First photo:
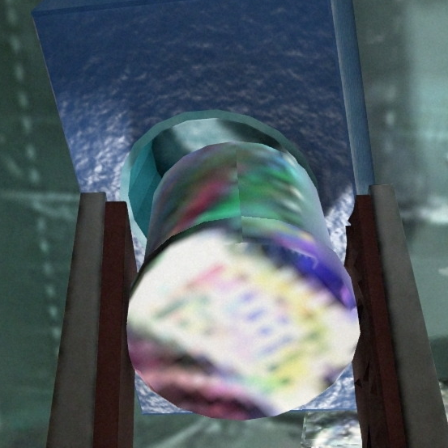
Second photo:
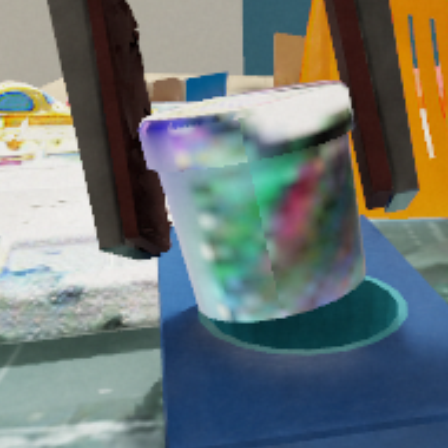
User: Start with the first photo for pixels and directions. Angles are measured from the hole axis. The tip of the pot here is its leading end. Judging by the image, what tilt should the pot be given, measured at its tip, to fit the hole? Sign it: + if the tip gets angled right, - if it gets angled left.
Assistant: 11.5°
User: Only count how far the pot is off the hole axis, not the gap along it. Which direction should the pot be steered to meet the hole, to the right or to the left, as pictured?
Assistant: It should be steered to the left.
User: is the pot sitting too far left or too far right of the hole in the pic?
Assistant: too far right
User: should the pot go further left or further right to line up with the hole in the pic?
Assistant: further left
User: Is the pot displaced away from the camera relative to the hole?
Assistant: No
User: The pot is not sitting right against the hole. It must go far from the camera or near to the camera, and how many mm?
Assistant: Far from the camera, by 1.3 mm.
